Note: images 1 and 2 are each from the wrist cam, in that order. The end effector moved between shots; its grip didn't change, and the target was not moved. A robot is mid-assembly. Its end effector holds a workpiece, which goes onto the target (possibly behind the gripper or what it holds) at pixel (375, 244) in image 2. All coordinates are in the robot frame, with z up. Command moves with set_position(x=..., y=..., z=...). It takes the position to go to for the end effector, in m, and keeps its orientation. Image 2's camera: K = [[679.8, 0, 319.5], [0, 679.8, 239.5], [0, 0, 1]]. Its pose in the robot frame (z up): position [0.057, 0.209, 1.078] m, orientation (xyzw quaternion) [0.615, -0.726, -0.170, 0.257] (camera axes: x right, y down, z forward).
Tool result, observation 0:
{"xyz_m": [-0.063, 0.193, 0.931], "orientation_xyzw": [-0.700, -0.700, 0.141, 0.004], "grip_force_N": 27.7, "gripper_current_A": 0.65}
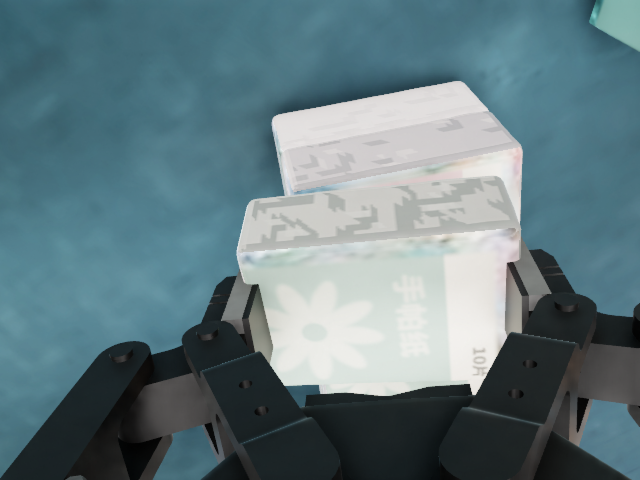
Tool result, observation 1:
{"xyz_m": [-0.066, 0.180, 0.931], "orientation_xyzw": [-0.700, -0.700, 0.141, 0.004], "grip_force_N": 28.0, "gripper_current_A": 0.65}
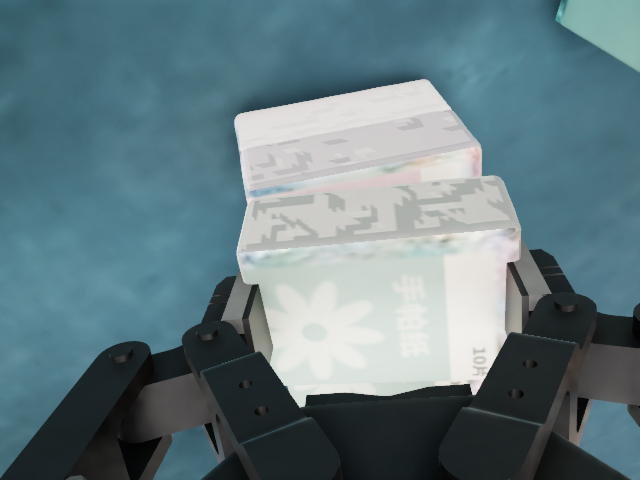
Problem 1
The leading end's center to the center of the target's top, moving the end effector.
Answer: set_position(x=-0.066, y=0.180, z=0.923)
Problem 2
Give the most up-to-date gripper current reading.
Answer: 0.65 A
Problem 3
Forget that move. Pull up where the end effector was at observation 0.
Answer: [-0.063, 0.193, 0.931]
